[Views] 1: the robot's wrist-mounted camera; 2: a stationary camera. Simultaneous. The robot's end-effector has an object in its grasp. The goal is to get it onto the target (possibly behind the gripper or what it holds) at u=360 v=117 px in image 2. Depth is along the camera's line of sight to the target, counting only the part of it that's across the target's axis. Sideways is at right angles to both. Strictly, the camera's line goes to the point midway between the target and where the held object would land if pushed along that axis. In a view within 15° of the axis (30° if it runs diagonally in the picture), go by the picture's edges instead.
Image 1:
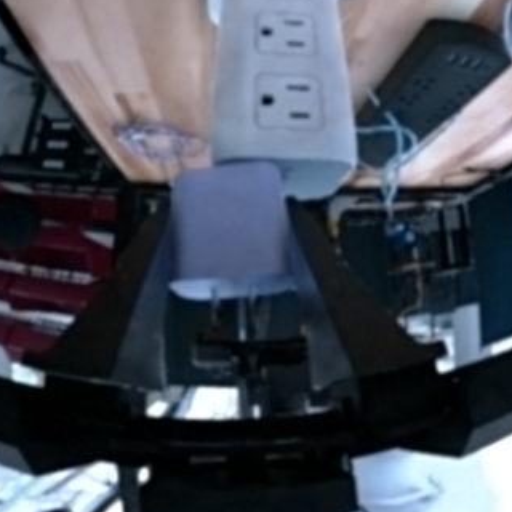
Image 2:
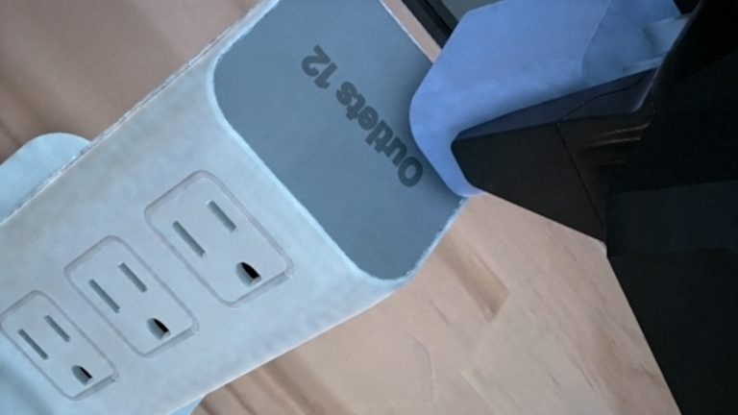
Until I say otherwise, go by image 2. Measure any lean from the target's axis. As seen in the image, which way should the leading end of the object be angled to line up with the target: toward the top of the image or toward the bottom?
bottom
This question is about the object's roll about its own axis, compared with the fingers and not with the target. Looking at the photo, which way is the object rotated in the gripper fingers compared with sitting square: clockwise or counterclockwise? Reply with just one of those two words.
counterclockwise
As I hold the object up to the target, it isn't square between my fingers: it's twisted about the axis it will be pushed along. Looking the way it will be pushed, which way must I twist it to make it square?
Clockwise
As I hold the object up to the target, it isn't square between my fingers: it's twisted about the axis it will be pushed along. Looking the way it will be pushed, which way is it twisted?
Counterclockwise
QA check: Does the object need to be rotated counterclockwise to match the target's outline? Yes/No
No
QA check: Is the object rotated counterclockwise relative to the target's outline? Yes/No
Yes
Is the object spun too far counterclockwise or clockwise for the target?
Counterclockwise
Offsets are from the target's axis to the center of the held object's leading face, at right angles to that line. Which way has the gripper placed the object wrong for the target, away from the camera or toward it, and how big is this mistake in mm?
Away from the camera, 25.3 mm.
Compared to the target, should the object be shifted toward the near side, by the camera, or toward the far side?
Toward the near side, 25.3 mm.
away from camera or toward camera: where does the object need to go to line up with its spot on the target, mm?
toward camera, 25.3 mm
